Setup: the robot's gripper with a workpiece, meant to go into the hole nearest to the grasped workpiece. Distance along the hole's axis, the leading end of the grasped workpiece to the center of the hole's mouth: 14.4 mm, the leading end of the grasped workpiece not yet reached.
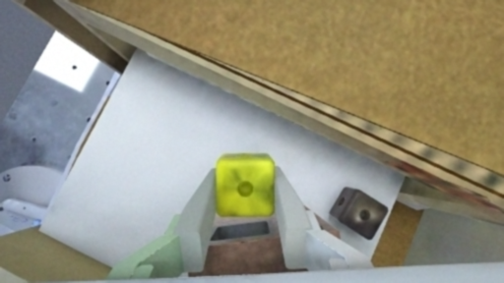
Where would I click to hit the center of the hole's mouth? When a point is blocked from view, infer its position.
(241, 230)

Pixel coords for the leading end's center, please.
(245, 208)

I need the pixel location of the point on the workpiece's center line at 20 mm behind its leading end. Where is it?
(245, 178)

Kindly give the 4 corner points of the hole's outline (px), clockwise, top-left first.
(217, 226), (266, 220), (270, 233), (208, 241)

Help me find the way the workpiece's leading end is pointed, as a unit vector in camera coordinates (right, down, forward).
[-0.01, 1.00, 0.08]

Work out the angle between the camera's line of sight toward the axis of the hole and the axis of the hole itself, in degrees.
76.9

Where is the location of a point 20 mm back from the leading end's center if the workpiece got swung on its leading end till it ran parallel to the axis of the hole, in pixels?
(241, 177)

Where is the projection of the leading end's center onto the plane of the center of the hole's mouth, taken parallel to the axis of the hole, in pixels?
(247, 230)

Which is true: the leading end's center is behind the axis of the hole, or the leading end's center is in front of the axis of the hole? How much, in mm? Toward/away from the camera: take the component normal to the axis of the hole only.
Unclear from this view: probably between 10.0 mm in front and 2.0 mm behind. A closer look or another angle would help.

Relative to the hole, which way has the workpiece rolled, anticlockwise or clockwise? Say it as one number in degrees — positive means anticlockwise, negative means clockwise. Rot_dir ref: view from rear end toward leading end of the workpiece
1.5

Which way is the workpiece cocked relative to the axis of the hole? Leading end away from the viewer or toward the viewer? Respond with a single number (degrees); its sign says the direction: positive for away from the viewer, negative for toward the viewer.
11.3

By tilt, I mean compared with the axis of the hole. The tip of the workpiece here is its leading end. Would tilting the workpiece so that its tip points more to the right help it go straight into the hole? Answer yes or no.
yes

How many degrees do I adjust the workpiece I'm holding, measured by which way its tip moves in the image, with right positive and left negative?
6.4°
